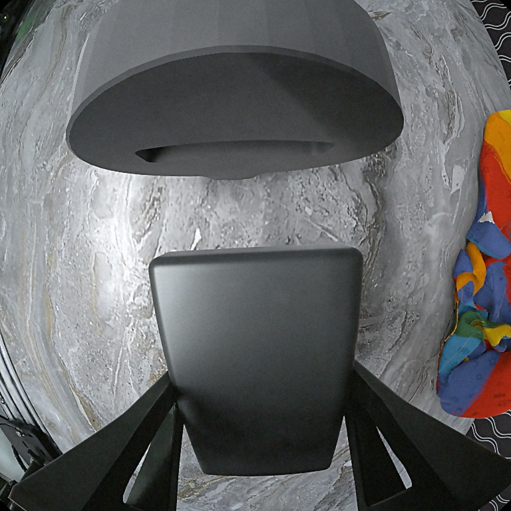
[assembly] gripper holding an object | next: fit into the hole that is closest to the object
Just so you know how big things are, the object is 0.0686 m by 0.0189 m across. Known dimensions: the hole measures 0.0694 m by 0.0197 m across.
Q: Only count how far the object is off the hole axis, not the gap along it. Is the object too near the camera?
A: Yes

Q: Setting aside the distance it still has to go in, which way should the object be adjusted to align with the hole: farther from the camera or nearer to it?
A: Farther

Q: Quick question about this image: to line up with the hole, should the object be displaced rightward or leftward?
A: It should be displaced leftward.

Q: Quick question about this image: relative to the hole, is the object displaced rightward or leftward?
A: It's displaced rightward.
